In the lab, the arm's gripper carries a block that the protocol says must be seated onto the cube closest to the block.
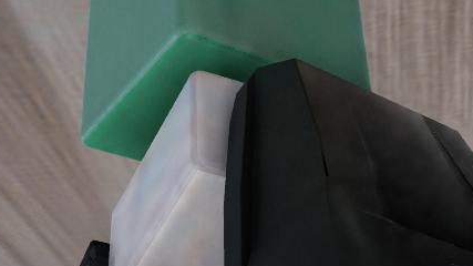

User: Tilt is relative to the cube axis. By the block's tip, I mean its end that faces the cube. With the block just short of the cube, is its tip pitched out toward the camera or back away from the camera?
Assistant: Back away from the camera

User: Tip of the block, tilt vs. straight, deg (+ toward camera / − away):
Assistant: -11°

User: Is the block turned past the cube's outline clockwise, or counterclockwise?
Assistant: counterclockwise

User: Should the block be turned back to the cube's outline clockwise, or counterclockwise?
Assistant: clockwise

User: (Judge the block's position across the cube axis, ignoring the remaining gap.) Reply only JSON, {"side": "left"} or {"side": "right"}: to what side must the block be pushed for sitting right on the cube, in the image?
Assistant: {"side": "left"}

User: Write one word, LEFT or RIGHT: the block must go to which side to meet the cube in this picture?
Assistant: LEFT

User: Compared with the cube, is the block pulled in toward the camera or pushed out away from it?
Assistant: Pushed out

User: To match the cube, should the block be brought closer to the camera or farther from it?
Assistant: Closer
